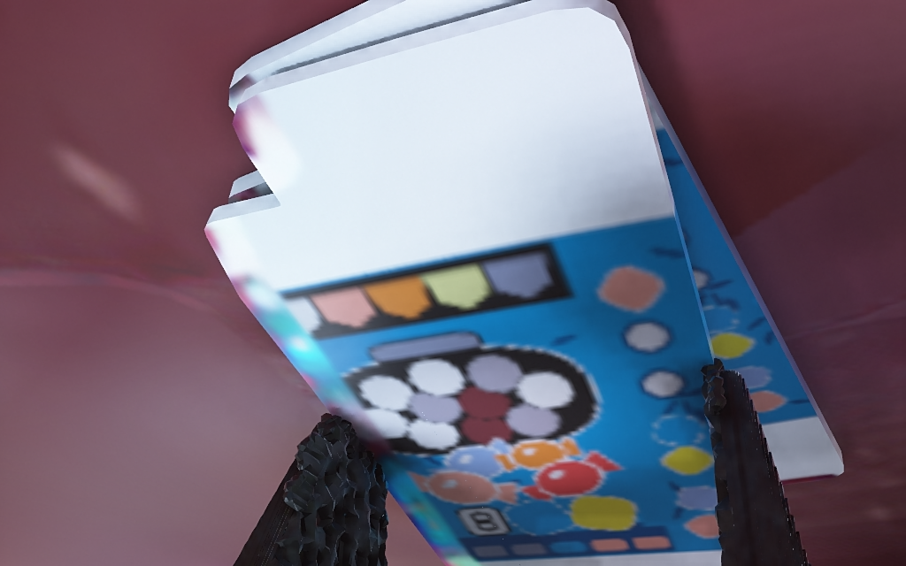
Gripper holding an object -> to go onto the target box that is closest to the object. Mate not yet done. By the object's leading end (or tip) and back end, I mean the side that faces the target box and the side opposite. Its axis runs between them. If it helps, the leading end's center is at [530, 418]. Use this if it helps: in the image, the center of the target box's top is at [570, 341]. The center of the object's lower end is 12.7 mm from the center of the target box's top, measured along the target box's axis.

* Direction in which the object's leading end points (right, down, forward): [0.13, -0.72, 0.68]
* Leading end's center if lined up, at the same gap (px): [569, 412]
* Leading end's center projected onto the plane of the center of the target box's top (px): [532, 348]
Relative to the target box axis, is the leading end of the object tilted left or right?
Right
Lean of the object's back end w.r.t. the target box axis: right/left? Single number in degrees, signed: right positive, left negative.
-2
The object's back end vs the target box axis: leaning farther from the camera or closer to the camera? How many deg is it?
Closer, 8°
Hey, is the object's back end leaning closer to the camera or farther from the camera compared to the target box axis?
Closer
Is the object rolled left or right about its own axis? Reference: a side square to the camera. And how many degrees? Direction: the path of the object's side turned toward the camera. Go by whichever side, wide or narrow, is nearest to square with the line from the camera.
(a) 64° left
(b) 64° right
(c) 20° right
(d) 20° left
d
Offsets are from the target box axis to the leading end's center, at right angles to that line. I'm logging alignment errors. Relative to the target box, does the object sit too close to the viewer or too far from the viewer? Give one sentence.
It sits too far from the viewer.
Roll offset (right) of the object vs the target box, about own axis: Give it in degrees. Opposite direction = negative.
+9
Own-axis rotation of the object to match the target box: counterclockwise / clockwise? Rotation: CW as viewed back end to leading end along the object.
Counterclockwise
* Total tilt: 9°
